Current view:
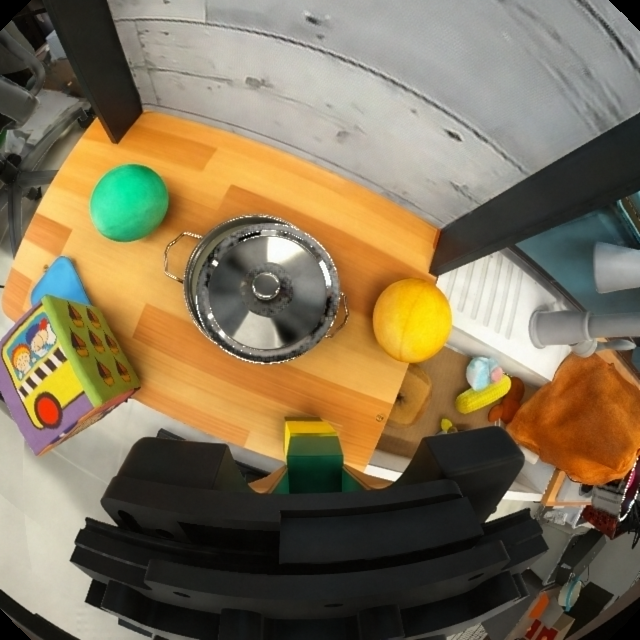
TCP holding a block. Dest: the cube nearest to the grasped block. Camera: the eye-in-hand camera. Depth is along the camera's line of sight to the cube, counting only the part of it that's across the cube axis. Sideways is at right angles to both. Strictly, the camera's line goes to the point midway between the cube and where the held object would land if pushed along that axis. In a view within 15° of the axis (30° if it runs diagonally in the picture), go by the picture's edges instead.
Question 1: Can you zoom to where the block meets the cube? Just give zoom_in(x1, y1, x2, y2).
zoom_in(250, 400, 350, 500)
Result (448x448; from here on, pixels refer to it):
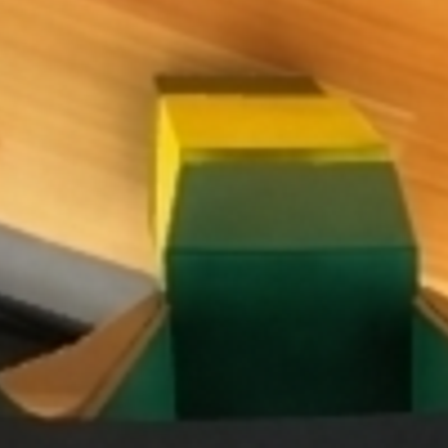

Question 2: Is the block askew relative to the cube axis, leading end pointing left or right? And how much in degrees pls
Right, 9 degrees

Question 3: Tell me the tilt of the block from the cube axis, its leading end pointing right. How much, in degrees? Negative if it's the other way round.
9

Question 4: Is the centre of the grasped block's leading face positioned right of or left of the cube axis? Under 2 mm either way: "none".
none

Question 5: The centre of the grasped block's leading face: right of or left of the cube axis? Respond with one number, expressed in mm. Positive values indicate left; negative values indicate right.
-0.1

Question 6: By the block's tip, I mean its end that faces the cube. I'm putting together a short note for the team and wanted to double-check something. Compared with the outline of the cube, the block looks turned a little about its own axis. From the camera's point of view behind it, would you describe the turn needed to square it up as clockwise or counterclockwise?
Clockwise

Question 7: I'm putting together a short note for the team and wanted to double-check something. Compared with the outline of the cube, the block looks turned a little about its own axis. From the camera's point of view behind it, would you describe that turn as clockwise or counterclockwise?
Counterclockwise
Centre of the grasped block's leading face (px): [287, 257]
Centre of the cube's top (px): [281, 247]
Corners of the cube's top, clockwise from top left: [178, 146], [393, 146], [379, 337], [171, 342]
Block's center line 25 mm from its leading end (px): [291, 343]
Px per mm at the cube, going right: 7.2
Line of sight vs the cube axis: 24 degrees
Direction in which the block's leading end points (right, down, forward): [-0.04, 0.02, 1.00]
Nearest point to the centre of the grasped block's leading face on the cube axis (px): [287, 258]
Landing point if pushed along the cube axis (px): [282, 246]
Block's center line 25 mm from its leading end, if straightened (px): [325, 334]
